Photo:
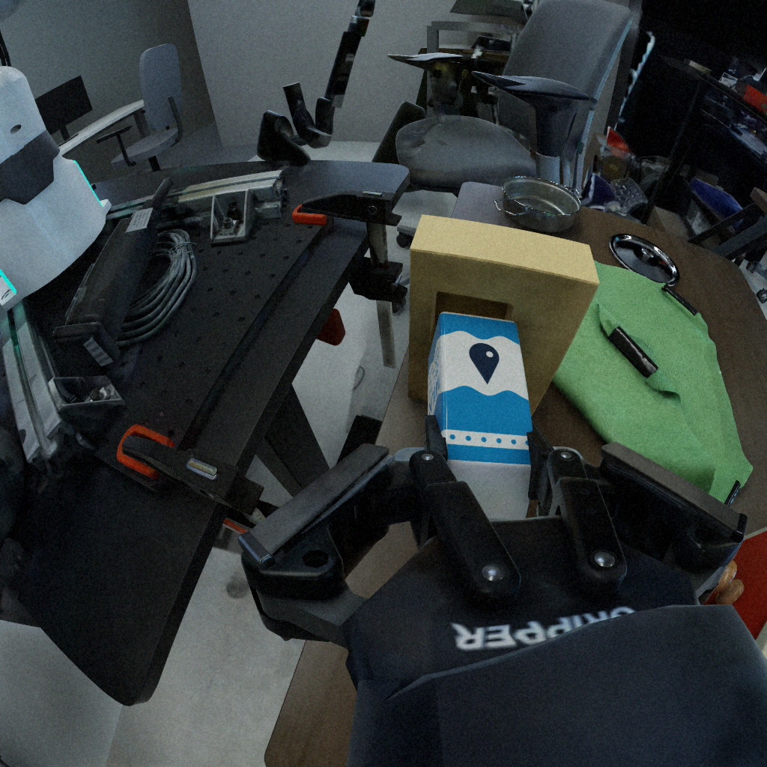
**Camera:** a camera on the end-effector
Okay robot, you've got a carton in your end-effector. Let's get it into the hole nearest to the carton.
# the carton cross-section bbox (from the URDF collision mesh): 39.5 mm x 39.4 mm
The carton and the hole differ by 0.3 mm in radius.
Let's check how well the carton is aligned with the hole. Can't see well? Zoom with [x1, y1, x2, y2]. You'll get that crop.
[250, 210, 620, 580]
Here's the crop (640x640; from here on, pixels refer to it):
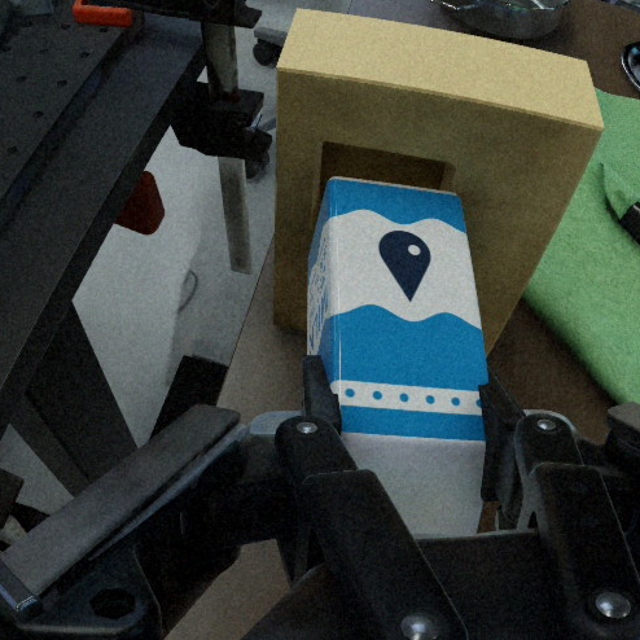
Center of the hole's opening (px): (378, 200)
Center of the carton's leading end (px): (379, 223)
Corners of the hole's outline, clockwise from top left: (316, 139), (457, 164), (430, 254), (309, 232)
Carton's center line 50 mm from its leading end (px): (389, 372)
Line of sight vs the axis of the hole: 46 degrees
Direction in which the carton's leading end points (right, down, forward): [0.08, -0.84, 0.54]
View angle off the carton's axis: 50 degrees
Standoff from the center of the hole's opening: 3.6 mm
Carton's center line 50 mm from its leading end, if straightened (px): (358, 366)
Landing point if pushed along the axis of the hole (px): (380, 215)
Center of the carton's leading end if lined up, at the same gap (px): (377, 209)
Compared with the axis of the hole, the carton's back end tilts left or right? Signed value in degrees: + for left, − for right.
-10
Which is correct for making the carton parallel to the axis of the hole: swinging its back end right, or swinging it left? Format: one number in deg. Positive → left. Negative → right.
10
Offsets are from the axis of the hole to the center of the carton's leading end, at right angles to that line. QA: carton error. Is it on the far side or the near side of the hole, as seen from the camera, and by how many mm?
Far side, 6.3 mm
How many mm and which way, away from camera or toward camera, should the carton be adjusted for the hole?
6.3 mm toward the camera.
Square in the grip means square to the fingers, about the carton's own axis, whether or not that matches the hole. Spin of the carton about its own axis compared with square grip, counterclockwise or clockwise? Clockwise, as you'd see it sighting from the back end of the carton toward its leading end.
Clockwise
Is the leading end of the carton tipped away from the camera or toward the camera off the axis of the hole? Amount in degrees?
Toward, 2 degrees
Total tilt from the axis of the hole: 10 degrees
